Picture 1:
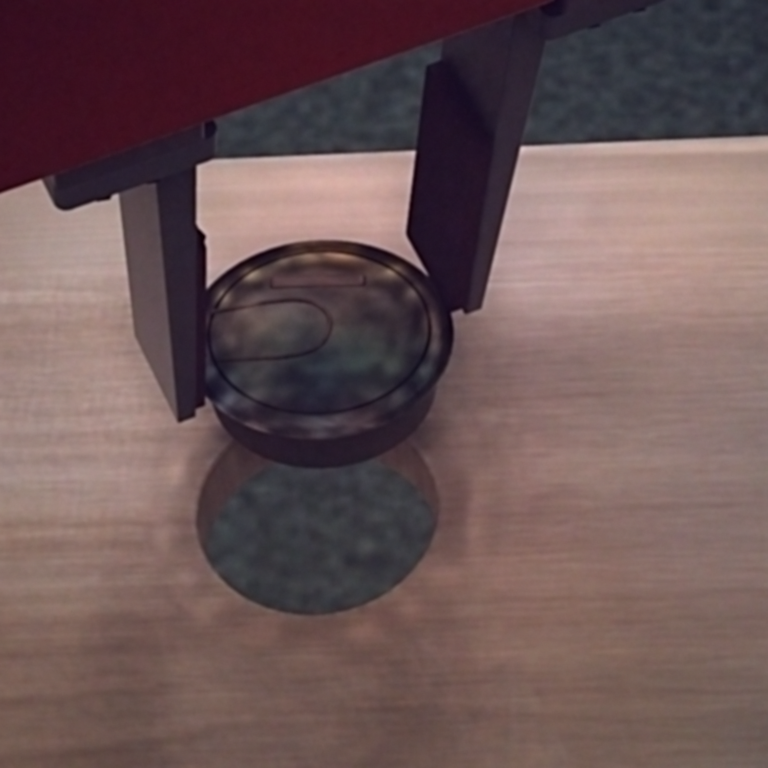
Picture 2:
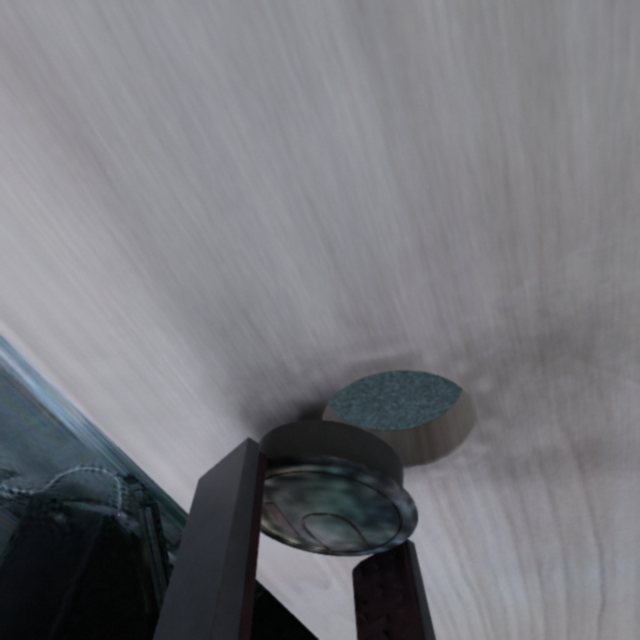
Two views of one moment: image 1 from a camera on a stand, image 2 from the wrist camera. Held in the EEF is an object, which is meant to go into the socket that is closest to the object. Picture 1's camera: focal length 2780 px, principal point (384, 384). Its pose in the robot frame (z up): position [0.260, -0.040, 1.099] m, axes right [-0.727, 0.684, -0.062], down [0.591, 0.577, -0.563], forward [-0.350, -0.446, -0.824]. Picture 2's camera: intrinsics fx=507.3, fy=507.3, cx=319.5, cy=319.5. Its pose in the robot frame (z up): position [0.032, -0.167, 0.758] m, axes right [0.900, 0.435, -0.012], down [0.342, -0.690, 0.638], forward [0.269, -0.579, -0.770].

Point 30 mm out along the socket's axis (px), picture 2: (410, 521)
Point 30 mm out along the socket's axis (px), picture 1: (302, 419)
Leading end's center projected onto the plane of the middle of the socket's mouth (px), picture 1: (328, 413)
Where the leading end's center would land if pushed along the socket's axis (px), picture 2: (328, 436)
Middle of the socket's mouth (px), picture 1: (316, 508)
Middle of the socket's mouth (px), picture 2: (397, 425)
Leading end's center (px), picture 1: (323, 382)
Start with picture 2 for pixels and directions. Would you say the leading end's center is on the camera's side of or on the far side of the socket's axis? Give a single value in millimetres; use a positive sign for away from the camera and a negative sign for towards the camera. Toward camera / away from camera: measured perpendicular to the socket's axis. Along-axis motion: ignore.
3.8
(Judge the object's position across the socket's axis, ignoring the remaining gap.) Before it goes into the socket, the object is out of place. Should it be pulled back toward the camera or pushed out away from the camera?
Pulled back
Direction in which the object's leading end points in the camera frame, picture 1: [0.04, 0.67, 0.74]
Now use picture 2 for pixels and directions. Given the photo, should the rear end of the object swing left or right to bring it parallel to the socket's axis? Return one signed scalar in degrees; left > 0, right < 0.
-8
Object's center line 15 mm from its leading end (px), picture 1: (319, 327)
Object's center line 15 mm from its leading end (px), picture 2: (321, 515)
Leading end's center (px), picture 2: (328, 466)
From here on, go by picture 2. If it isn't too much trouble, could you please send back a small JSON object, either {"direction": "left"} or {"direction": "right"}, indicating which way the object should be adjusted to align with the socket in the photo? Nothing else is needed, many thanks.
{"direction": "right"}
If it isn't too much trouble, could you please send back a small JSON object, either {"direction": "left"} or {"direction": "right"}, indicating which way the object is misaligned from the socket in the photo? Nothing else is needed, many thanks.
{"direction": "left"}
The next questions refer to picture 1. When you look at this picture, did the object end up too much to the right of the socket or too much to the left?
right
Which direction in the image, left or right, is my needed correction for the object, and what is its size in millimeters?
Left, 4.7 mm
